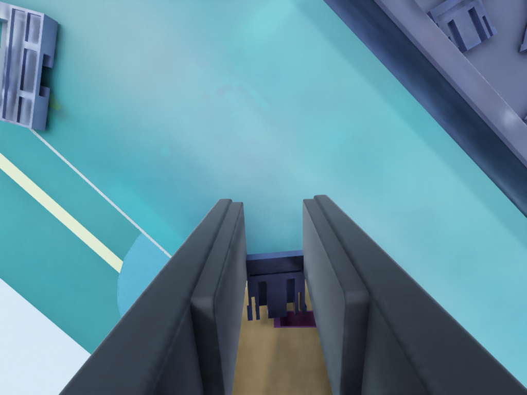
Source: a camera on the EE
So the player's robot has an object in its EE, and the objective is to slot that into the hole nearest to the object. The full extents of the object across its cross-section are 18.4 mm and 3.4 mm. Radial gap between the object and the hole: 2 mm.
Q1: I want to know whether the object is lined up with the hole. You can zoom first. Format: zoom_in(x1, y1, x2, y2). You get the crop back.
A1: zoom_in(100, 95, 400, 395)
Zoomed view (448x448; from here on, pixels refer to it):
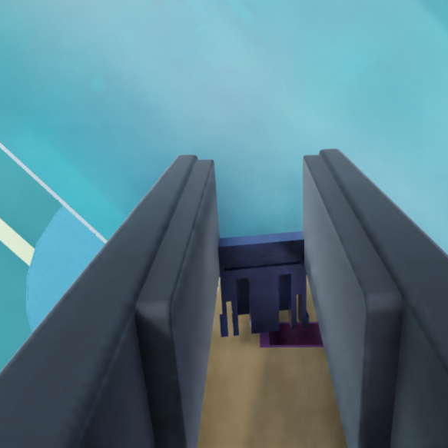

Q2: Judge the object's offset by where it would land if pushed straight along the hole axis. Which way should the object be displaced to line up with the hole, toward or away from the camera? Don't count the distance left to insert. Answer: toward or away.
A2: away

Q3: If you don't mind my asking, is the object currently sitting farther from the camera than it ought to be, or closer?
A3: closer

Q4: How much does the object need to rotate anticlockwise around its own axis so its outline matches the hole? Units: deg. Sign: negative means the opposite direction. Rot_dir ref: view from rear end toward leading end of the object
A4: -8

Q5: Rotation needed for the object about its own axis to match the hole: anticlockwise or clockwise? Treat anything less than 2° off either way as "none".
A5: clockwise

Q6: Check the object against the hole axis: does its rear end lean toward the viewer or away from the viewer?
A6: toward

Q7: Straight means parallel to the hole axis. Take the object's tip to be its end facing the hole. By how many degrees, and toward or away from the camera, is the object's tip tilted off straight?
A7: 7 degrees, away from the camera.

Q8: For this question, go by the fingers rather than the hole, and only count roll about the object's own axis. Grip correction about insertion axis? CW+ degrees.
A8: +7°

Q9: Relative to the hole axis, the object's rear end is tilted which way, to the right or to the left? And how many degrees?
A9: 0°
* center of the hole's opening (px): (320, 333)
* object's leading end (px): (264, 326)
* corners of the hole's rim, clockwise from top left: (268, 323), (366, 323), (377, 344), (269, 345)
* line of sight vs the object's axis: 49°
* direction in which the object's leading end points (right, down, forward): [0.04, 0.96, 0.27]

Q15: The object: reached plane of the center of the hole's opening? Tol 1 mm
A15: no
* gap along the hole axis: 4.1 mm
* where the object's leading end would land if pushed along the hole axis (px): (264, 344)
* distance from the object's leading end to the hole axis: 12.8 mm
